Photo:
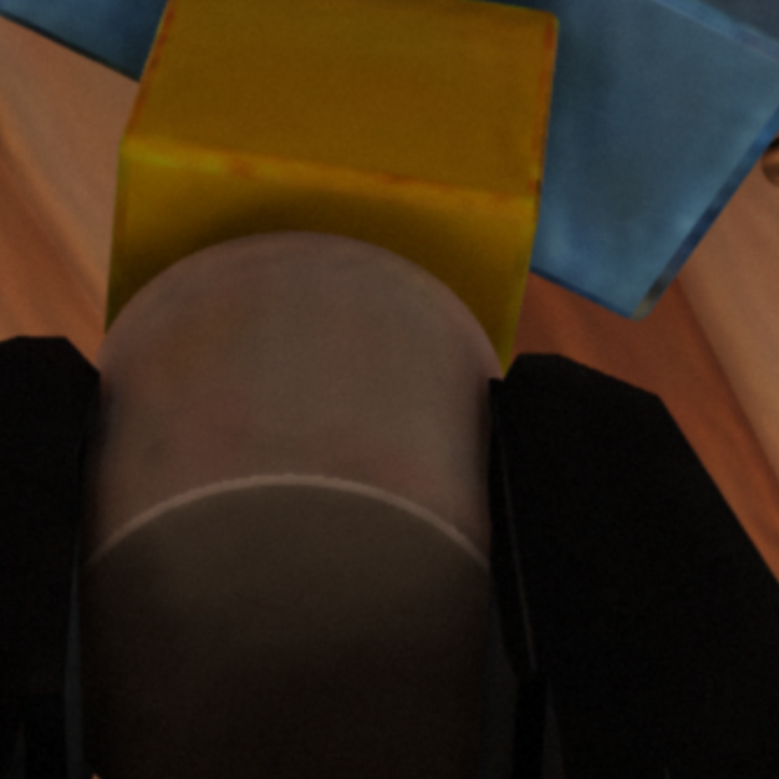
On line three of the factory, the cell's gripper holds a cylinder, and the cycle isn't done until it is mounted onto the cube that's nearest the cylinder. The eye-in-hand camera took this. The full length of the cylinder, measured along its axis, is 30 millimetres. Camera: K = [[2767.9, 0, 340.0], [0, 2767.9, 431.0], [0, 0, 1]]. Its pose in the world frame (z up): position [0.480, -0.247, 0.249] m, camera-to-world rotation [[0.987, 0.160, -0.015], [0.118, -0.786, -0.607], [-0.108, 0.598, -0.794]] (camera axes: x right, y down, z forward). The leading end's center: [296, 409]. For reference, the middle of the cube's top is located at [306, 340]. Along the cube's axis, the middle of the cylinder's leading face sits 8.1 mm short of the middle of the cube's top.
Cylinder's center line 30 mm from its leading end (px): [294, 677]
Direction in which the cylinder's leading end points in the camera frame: [-0.01, -0.55, 0.84]
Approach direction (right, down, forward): [0.11, -0.60, 0.79]
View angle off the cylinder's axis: 32.7 degrees
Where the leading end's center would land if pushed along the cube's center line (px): [310, 342]

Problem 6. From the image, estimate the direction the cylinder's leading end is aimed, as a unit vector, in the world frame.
[-0.11, -0.08, -0.99]

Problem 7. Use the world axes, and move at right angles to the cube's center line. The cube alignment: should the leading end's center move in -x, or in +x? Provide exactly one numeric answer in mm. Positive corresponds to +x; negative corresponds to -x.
0

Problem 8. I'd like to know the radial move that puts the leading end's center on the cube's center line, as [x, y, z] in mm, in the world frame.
[-0.3, 0.1, 0.0]

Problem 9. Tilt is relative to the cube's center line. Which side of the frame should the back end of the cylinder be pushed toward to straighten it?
Left

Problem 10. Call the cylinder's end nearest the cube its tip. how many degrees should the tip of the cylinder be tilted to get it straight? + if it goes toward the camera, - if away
+4.9°

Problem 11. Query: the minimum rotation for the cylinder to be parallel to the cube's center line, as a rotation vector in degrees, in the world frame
[5, -6, 0]
